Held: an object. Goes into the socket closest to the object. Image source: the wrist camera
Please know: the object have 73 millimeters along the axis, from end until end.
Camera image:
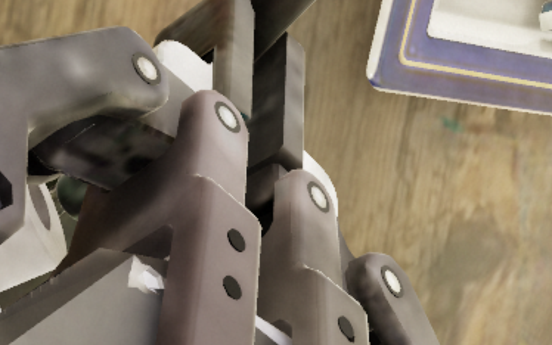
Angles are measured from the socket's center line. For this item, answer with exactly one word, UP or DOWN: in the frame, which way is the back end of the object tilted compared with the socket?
UP
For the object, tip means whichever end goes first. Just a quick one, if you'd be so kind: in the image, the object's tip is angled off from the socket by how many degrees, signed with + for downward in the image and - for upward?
+20°
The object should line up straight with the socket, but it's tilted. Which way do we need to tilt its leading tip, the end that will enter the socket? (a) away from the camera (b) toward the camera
b
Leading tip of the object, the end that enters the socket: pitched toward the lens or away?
Away
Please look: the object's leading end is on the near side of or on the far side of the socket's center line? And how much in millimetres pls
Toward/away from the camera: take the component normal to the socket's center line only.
near side, 2 mm
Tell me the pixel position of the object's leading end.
(69, 204)
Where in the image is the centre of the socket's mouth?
(39, 201)
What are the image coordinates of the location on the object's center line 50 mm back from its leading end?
(240, 35)
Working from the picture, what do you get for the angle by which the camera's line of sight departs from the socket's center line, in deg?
78 deg
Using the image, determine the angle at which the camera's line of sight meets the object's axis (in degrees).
69 deg
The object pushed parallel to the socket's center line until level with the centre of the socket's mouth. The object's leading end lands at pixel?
(42, 215)
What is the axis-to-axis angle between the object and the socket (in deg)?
24 deg
